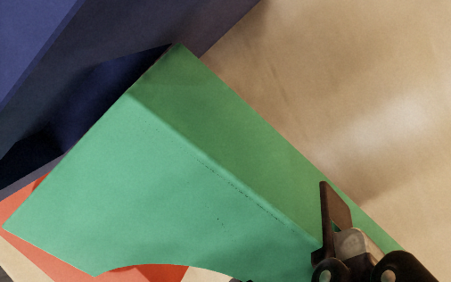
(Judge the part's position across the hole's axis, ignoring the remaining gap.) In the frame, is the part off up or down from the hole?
up
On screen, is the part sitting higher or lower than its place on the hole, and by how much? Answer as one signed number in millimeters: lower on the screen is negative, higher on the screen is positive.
+3.6 mm
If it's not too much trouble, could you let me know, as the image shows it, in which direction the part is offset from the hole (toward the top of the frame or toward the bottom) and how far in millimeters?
Toward the top of the frame, 3.6 mm
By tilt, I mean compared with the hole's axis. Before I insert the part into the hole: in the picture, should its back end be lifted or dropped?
Dropped
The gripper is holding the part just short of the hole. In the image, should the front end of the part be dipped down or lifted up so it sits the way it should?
up
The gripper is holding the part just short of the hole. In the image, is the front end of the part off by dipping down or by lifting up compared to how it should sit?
down
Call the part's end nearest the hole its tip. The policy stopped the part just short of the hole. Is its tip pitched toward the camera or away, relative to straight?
Its tip is pitched toward the camera.
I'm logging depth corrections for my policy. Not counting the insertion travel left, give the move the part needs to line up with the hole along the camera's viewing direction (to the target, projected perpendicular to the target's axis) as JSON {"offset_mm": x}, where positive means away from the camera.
{"offset_mm": 2.2}
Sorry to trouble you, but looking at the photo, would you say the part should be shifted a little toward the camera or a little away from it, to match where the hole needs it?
away
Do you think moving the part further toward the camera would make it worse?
Yes
